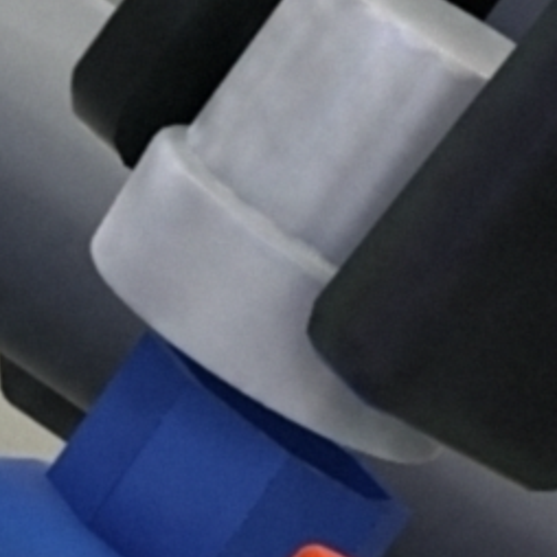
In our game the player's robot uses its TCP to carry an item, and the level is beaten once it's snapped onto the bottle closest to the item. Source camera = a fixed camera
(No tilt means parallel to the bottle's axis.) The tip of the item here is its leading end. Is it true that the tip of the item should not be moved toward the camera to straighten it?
No
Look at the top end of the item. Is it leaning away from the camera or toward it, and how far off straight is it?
Toward the camera, 6.9 degrees
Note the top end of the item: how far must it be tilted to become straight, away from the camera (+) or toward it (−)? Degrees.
6.9°
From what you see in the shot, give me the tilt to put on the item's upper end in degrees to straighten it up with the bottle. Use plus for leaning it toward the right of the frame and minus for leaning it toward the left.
3.4°
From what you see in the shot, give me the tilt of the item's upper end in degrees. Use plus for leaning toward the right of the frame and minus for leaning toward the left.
-3.4°
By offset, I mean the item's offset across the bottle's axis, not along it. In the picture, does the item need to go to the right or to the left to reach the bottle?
It needs to go to the right.
